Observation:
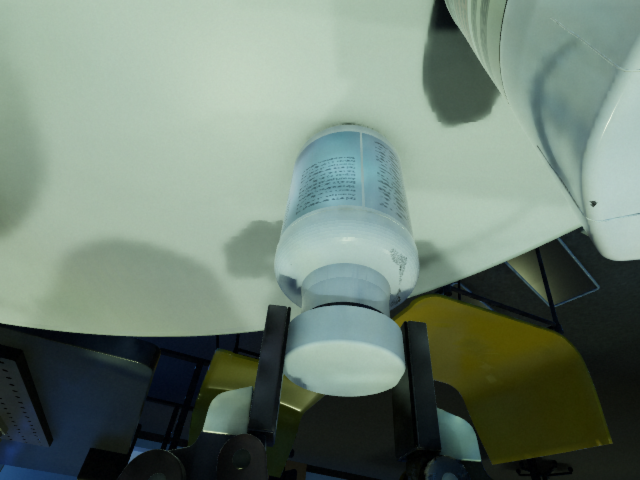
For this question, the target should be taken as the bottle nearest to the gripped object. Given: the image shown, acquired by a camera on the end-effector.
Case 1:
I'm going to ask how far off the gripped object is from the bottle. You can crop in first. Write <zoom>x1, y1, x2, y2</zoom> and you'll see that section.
<zoom>250, 200, 460, 410</zoom>
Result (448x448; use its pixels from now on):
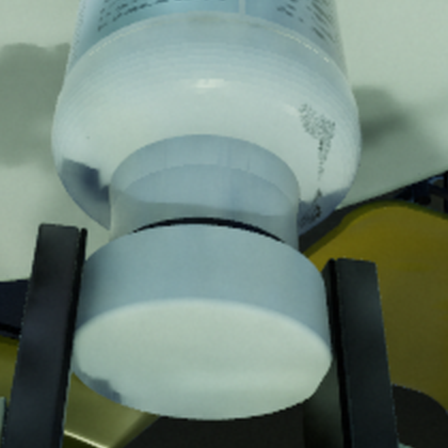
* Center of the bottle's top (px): (202, 273)
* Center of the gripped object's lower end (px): (199, 294)
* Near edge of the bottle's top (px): (203, 216)
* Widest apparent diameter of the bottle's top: 194 px
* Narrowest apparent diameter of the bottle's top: 101 px
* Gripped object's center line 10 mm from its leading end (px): (198, 355)
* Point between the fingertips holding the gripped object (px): (200, 264)
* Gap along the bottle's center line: 2.7 mm
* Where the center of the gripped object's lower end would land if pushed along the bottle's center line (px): (199, 279)

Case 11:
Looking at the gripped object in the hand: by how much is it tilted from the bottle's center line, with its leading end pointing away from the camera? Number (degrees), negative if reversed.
0
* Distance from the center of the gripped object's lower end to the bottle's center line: 2.2 mm
